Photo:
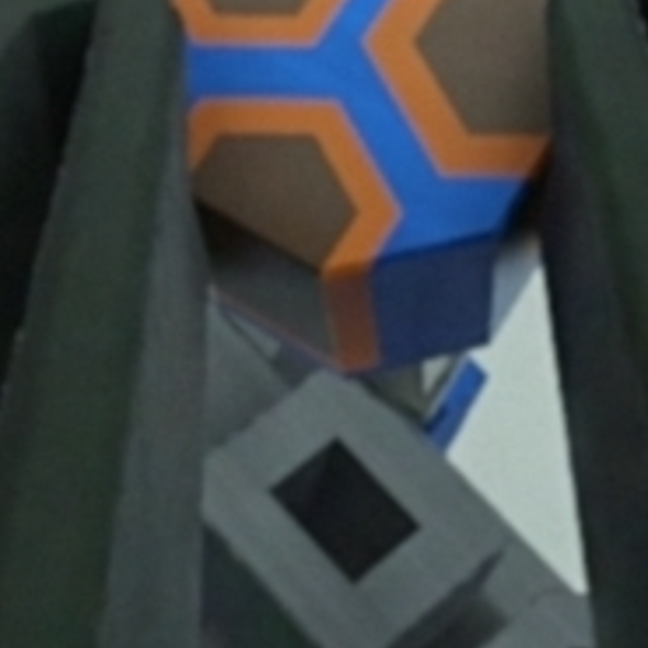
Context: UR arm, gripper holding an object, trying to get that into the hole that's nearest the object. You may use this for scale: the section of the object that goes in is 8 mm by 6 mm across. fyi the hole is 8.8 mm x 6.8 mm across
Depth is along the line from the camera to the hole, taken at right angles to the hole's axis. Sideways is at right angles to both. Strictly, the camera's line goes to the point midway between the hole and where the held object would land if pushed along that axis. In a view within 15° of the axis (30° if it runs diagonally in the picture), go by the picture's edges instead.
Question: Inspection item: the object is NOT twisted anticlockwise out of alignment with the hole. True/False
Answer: False
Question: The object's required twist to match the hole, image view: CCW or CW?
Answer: CW
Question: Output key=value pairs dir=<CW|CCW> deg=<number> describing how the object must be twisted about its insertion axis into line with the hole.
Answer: dir=CW deg=15.4
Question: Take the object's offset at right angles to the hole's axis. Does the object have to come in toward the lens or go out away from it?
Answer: out
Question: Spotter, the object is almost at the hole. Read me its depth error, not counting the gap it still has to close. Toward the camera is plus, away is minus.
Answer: +0.9 mm
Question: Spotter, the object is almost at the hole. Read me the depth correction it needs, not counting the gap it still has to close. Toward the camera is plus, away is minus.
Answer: -0.9 mm
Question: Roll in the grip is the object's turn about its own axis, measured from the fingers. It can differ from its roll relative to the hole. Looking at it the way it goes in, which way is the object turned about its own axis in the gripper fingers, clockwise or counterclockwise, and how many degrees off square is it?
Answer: 34.9° clockwise
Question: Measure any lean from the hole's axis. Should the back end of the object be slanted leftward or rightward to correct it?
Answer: It should be slanted rightward.
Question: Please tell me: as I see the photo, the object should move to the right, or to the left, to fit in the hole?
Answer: To the right
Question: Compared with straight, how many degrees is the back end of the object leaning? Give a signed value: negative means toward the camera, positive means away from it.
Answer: -18.8°
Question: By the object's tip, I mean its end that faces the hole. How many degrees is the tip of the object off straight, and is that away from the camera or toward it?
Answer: 18.8°, away from the camera
